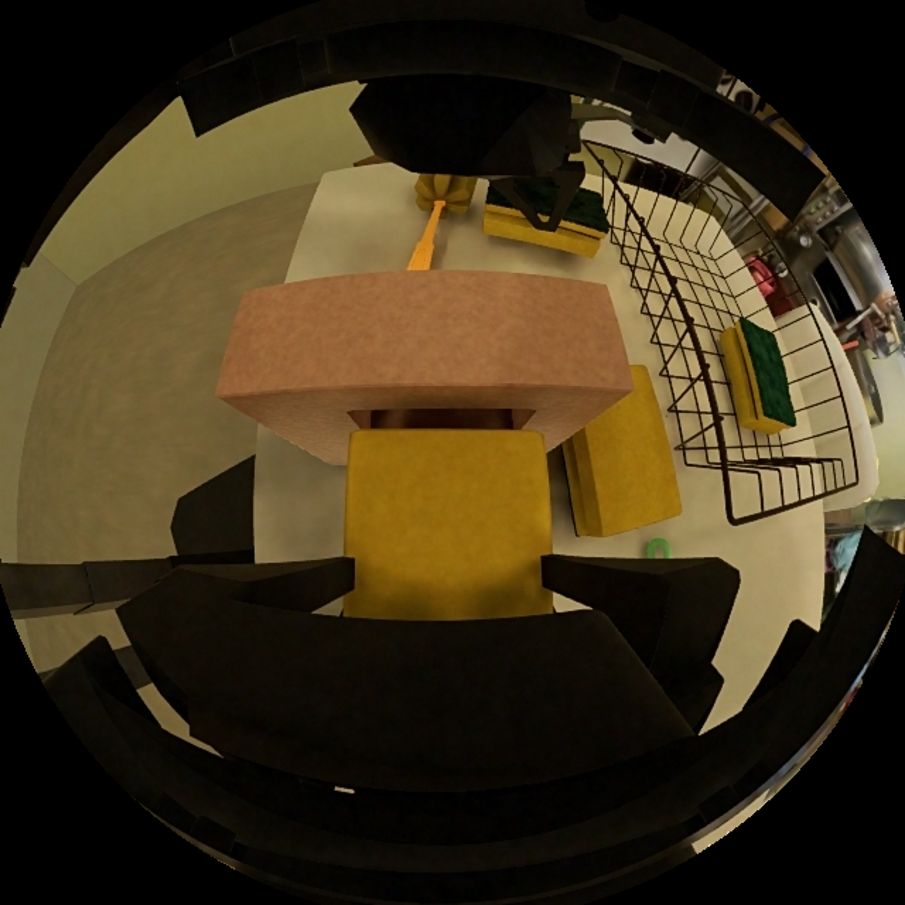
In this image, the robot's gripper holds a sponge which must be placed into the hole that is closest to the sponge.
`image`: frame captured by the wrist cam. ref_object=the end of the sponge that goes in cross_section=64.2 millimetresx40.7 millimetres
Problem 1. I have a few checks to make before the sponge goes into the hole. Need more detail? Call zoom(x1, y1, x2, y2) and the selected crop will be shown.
zoom(240, 240, 660, 660)
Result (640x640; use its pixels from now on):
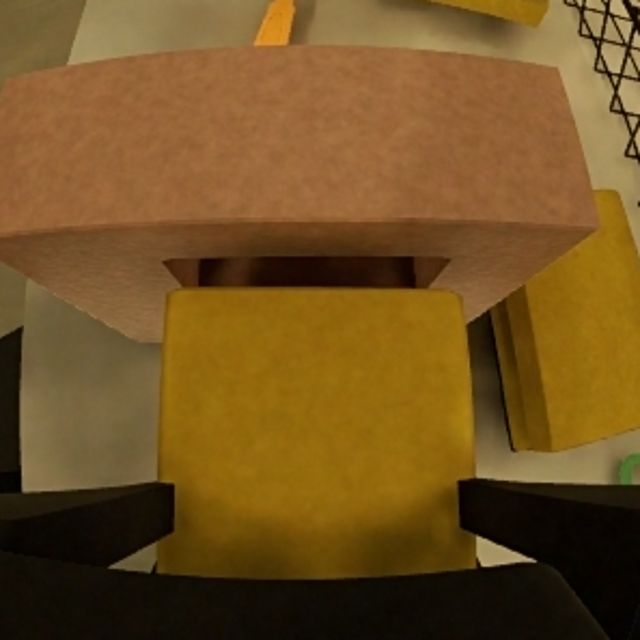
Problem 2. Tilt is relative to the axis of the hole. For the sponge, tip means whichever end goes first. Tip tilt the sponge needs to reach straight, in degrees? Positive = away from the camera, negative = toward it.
-4°
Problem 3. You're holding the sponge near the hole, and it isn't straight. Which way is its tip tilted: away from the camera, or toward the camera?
away
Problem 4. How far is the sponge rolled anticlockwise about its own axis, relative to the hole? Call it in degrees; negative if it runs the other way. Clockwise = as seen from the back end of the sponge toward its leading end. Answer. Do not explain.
0
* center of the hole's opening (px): (306, 284)
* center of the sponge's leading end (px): (313, 312)
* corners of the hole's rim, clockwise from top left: (159, 259), (454, 257), (414, 303), (197, 305)
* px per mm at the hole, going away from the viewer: 1.1
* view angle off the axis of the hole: 73°
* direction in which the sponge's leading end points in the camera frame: [-0.01, -0.96, 0.29]
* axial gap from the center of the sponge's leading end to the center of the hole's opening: 8 mm
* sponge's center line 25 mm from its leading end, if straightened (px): (315, 414)
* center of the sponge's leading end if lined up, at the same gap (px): (306, 313)
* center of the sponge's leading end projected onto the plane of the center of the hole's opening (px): (313, 282)
